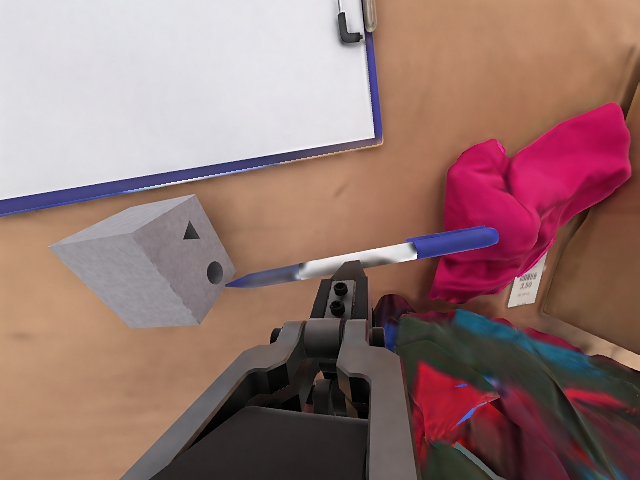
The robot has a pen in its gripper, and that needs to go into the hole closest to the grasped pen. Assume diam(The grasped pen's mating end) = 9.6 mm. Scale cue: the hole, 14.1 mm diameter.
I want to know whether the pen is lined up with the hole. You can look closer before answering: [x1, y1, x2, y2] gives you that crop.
[180, 240, 280, 340]
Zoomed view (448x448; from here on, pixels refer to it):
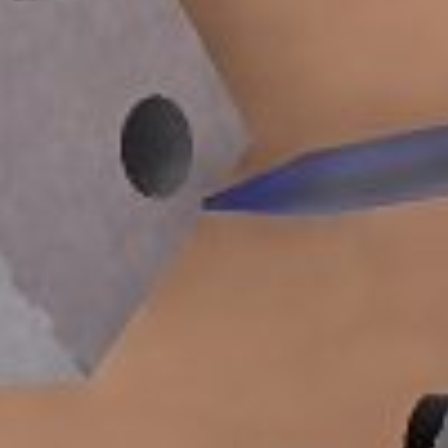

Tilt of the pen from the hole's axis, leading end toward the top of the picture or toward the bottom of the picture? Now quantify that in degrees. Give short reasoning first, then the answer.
Leading end at (204, 204)
30 mm back along its center line: (413, 165)
If it were straight, that would be at (404, 186)
The difference has a component of 18.8 px toward the top of the picture
At about 7.64 px/mm, that's 18.8 / 7.64 = 2.5 mm
Its back end leans asin(2.5 / 30) = 5° that way, so its leading end points toward the bottom of the picture
Answer: 5° down

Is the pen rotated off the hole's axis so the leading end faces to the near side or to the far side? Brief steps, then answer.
Leading end at (204, 204)
30 mm back along its center line: (413, 165)
If it were straight, that would be at (404, 186)
The difference has a component of 12.8 px to the far side
At about 3.4 px/mm, that's 12.8 / 3.4 = 3.8 mm
Its back end leans asin(3.8 / 30) = 7° that way, so its leading end points to the near side
Answer: near side

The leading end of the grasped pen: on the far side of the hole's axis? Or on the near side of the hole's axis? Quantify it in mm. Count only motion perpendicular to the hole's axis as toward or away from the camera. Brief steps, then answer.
Leading end at (204, 204), hole at (158, 147)
Gap along the axis ≈ 5.1 mm
Pushed straight in, it lands at (171, 207)
Its miss has a component of 10.9 px to the far side
Scale that way ≈ 5.01 px/mm
Offset = 10.9 / 5.01 = 2.2 mm
Answer: 2.2 mm to the far side

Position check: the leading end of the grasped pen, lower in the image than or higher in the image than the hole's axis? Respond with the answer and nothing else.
lower

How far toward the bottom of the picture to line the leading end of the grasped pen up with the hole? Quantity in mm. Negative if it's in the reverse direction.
-8.4

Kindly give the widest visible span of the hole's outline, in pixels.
105

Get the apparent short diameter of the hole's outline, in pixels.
72

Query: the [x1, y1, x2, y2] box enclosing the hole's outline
[120, 94, 192, 199]

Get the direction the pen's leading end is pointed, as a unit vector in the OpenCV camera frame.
[-0.98, 0.19, 0.08]

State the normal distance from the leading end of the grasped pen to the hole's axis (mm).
8.7
